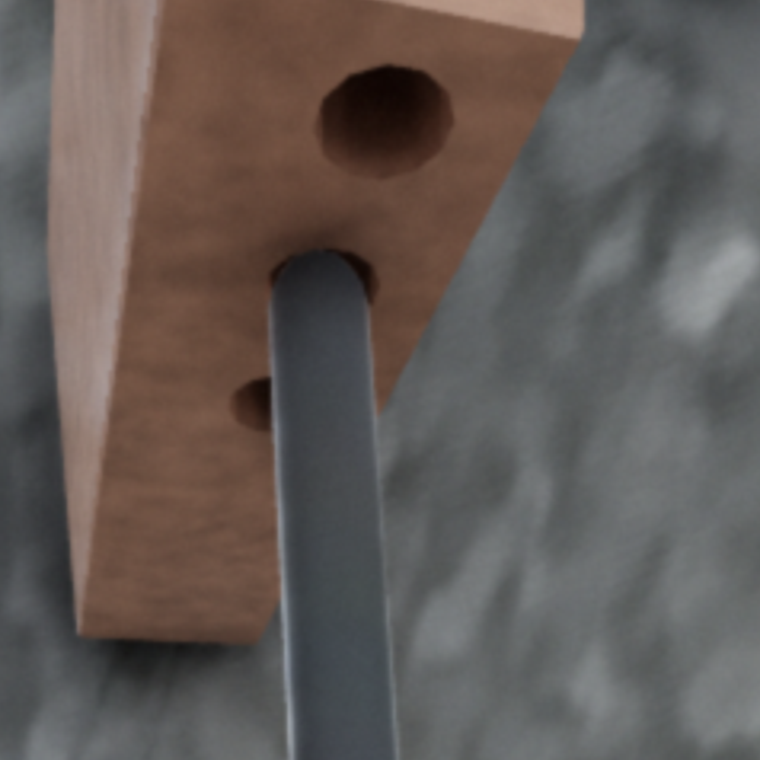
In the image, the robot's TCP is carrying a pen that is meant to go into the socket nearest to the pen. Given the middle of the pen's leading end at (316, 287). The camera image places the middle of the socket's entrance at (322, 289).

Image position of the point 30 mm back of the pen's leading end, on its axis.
(337, 644)

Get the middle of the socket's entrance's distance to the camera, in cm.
11.4 cm

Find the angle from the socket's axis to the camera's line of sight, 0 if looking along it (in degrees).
58°

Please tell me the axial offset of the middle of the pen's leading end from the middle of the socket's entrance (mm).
1.6 mm

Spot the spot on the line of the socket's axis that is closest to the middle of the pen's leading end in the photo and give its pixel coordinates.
(323, 311)

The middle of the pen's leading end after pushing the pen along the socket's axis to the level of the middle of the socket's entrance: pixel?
(315, 264)

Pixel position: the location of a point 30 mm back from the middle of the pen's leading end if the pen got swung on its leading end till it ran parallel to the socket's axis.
(339, 698)

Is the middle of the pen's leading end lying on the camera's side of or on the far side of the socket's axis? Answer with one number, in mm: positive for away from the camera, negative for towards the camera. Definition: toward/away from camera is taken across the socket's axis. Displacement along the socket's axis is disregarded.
-2.9

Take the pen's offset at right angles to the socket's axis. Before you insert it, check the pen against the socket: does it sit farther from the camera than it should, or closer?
Closer

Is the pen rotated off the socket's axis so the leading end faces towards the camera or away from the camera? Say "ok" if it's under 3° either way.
Away
